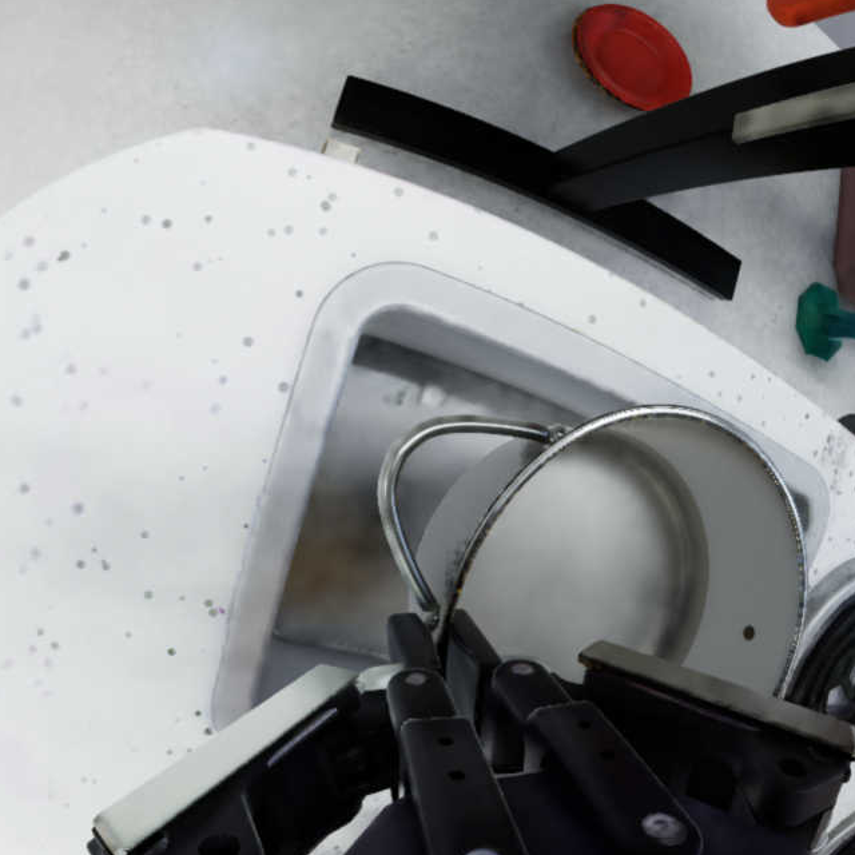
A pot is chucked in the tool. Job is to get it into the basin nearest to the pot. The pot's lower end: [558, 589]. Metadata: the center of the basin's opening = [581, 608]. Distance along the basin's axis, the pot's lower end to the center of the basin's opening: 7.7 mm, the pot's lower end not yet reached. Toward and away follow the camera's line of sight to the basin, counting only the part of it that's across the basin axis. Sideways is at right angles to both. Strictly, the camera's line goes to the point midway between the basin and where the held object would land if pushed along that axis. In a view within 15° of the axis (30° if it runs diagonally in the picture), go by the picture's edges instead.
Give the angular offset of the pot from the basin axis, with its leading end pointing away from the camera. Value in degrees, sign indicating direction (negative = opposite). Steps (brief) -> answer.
Leading end at [558, 589]
50 mm back along its center line: [635, 633]
If it were straight, that would be at [632, 657]
The difference has a component of 11.7 px toward the camera
At about 2.35 px/mm, that's 11.7 / 2.35 = 5.0 mm
Its tail end leans asin(5.0 / 50) = 6° that way, so its leading end points away from the camera
Answer: 6

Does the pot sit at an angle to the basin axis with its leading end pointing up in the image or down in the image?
down

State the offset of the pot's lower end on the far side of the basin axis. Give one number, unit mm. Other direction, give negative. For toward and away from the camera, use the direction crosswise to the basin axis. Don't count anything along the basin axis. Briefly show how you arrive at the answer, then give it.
Leading end at [558, 589], basin at [581, 608]
Gap along the axis ≈ 7.7 mm
Pushed straight in, it lands at [549, 580]
Its miss has a component of 42.1 px toward the camera
Scale that way ≈ 2.08 px/mm
Offset = 42.1 / 2.08 = 20.2 mm
Answer: -20.2
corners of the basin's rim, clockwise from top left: [369, 293], [820, 505], [675, 787], [239, 735]
